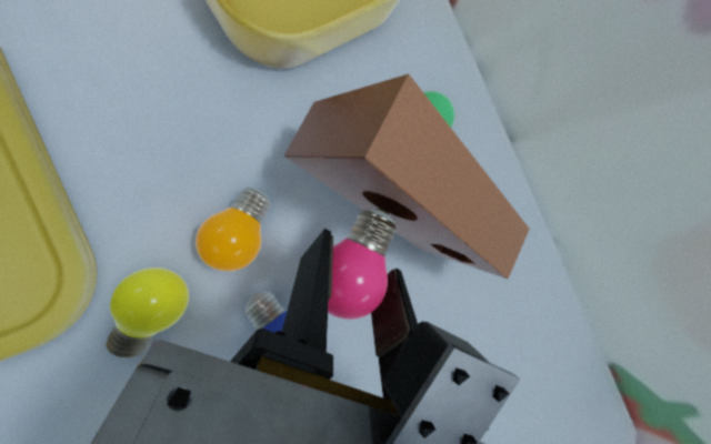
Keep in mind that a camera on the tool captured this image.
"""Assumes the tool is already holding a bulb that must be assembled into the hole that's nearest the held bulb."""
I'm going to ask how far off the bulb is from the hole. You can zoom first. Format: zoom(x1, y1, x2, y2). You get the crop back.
zoom(280, 110, 500, 330)
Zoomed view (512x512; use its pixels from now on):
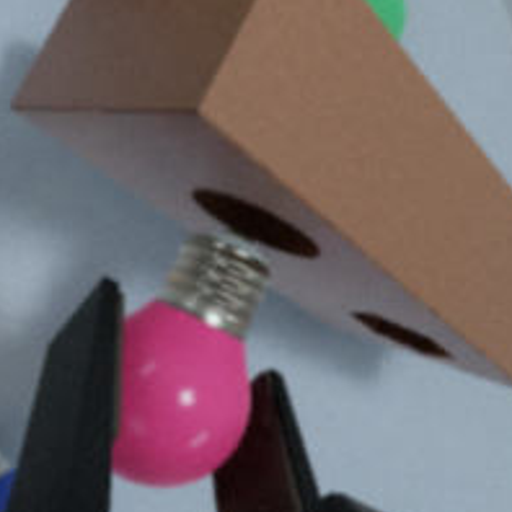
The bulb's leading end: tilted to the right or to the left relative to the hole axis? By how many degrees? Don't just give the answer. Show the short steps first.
Leading end at [241, 233]
50 mm back along its center line: [154, 412]
If it were straight, that would be at [151, 411]
The difference has a component of 2.8 px to the right
At about 4.06 px/mm, that's 2.8 / 4.06 = 0.7 mm
Its back end leans asin(0.7 / 50) = 1° that way, so its leading end points to the left
Answer: 1° left
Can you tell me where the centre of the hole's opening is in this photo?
[254, 224]
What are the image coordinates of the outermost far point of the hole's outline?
[248, 237]
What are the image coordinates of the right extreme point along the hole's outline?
[319, 256]
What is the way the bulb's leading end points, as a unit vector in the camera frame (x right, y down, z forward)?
[0.44, -0.89, 0.11]
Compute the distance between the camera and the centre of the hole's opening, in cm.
17.9 cm
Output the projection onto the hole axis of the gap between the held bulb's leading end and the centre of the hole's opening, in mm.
4.2
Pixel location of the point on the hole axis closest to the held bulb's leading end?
[247, 238]
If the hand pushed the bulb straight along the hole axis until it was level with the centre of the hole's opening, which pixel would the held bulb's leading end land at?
[248, 218]
